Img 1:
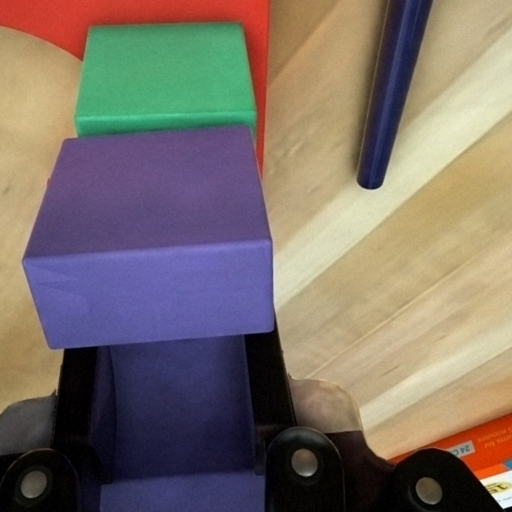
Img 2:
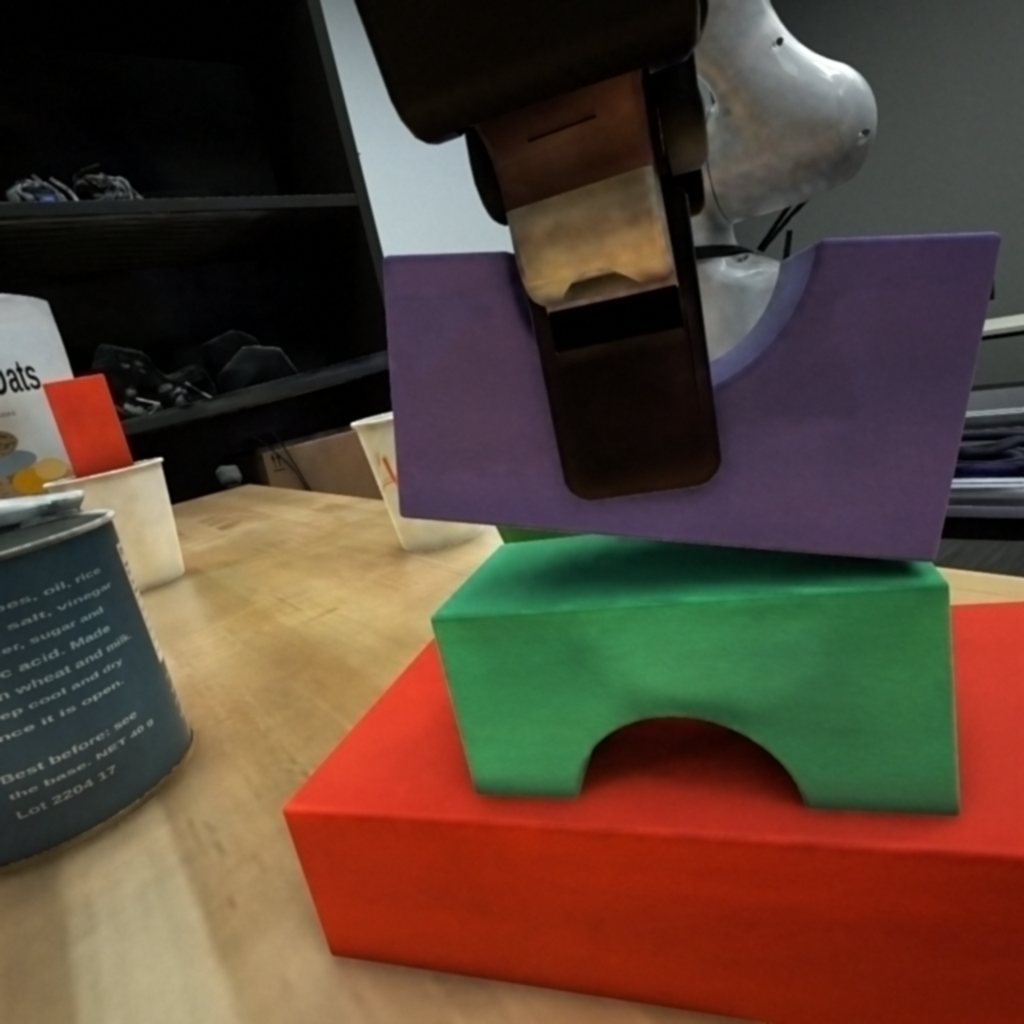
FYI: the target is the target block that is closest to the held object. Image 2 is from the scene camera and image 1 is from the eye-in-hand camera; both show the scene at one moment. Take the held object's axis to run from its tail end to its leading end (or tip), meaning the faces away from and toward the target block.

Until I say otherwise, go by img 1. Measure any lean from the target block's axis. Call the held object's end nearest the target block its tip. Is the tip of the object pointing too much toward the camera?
No

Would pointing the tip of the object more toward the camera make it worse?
No

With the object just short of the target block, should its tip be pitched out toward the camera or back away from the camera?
Out toward the camera

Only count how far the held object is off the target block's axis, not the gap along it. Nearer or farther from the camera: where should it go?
nearer

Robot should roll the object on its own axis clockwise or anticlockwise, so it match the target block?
clockwise

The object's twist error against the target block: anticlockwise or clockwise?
The twist error is anticlockwise.

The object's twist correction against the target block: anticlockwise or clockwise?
The twist correction is clockwise.
